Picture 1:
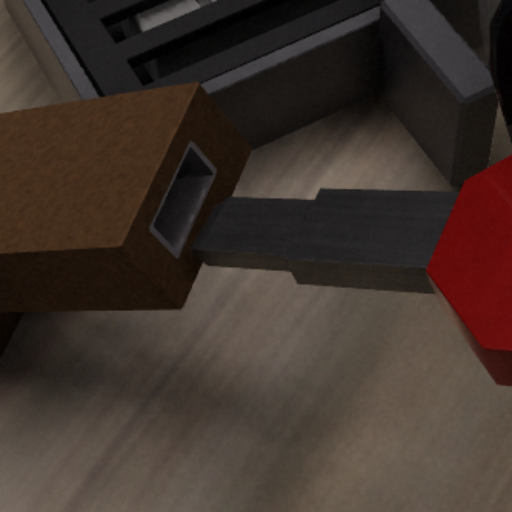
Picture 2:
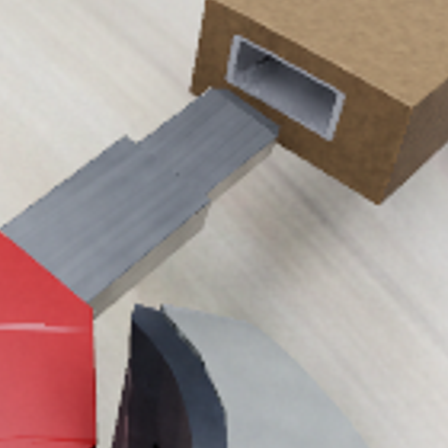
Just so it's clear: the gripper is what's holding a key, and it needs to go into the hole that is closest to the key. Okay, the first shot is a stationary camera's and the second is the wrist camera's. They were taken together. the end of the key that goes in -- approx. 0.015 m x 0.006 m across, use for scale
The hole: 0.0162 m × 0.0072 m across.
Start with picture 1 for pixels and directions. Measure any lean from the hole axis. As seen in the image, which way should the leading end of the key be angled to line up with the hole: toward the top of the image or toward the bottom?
bottom

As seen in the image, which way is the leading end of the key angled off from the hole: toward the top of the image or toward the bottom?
top
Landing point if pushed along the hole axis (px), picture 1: (194, 230)
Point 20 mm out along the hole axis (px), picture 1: (283, 190)
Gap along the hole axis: 2.0 mm
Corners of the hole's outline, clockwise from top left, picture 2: (240, 39), (337, 93), (325, 135), (231, 80)

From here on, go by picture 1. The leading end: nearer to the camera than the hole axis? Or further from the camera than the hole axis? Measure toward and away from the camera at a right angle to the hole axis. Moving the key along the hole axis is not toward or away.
Further

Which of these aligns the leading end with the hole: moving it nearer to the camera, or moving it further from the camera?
Nearer
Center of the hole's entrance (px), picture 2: (283, 86)
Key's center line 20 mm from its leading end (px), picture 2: (163, 181)

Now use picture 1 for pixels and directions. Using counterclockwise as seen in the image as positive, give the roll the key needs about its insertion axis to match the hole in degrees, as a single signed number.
7

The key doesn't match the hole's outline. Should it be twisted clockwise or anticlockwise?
anticlockwise
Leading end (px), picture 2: (252, 110)
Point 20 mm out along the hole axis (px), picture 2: (199, 144)

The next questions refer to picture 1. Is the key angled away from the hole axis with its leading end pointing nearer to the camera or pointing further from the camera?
Nearer
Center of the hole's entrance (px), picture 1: (184, 198)
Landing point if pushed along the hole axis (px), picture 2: (260, 105)
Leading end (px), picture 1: (204, 230)

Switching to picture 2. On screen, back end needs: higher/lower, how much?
Higher, 3°

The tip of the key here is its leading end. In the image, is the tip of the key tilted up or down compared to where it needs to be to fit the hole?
up
